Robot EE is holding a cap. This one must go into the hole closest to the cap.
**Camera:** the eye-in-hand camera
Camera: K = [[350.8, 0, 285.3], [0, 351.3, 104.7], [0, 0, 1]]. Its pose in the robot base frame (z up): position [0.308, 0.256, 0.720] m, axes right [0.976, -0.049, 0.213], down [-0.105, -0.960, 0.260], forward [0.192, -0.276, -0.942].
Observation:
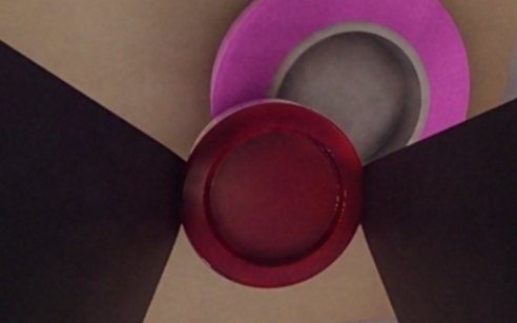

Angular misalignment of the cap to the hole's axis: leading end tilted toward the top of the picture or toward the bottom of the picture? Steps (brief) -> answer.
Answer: Leading end at (268, 179)
10 mm back along its center line: (272, 189)
If it were straight, that would be at (274, 197)
The difference has a component of 8.0 px toward the top of the picture
At about 3.6 px/mm, that's 8.0 / 3.6 = 2.2 mm
Its tail end leans asin(2.2 / 10) = 13° that way, so its leading end points toward the bottom of the picture
=> down
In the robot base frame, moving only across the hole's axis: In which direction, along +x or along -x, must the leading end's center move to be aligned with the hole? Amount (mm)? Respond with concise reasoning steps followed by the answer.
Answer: Move right ≈ 25.7 mm, along [1.00, -0.05, 0.00]
Move toward the bottom of the picture ≈ -16.5 mm, along [-0.05, -1.00, 0.00]
x: 25.7 × 1.0 + -16.5 × -0.05 = 26.5 mm
=> 26.5 mm +x
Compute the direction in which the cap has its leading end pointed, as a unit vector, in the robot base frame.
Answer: [0.03, -0.23, -0.97]
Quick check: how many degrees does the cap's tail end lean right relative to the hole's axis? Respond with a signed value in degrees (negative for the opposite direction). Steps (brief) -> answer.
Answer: Leading end at (268, 179)
10 mm back along its center line: (272, 189)
If it were straight, that would be at (274, 197)
The difference has a component of 1.8 px left
At about 3.96 px/mm, that's 1.8 / 3.96 = 0.5 mm
Its tail end leans asin(0.5 / 10) = 3° that way, so its leading end points right
=> -3
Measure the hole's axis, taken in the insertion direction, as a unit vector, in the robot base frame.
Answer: [0.00, 0.00, -1.00]
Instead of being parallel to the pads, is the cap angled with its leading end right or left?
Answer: left
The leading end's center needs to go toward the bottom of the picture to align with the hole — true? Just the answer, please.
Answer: no
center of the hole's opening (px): (350, 110)
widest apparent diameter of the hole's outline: 158 px
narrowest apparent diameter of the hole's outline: 140 px
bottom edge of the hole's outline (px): (347, 182)
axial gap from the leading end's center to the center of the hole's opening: 5.4 mm
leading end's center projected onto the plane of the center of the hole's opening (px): (265, 170)
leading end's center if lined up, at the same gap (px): (358, 116)
